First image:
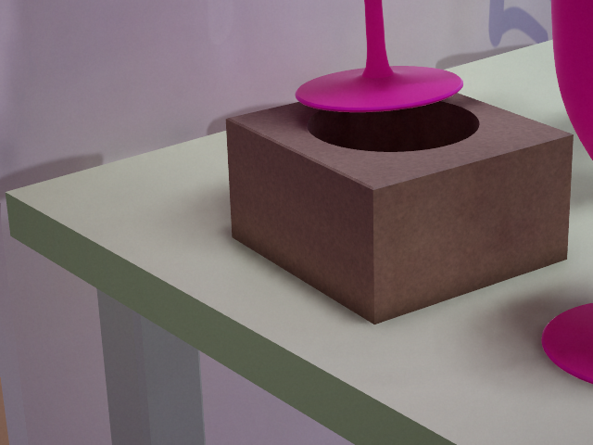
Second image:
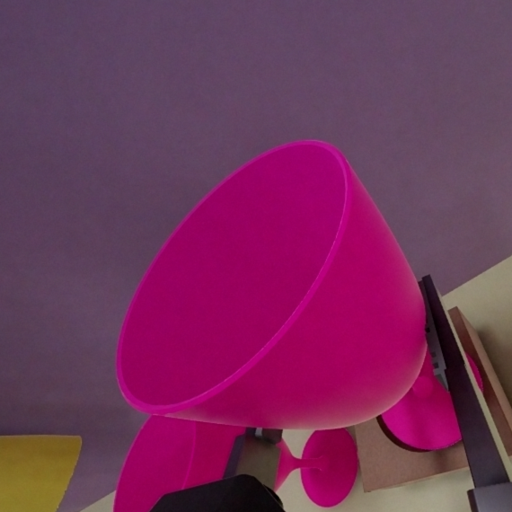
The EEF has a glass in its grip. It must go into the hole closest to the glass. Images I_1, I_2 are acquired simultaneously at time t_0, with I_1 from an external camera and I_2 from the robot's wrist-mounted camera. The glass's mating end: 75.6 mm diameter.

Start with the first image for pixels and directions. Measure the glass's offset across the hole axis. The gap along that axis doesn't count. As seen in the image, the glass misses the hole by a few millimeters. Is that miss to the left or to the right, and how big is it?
To the left, 6.1 mm

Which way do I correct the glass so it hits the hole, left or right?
right

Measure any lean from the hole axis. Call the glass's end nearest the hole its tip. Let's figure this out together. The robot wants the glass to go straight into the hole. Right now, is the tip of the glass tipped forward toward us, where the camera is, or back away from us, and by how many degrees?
Forward toward us, 3 degrees.

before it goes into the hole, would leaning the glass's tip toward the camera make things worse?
yes

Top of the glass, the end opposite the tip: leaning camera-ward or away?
Away

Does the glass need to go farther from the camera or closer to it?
Closer to the camera, by 11.4 mm.

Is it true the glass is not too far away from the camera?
No

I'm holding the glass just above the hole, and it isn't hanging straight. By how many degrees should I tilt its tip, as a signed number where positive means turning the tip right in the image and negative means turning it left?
-3°

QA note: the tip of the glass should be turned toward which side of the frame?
Left
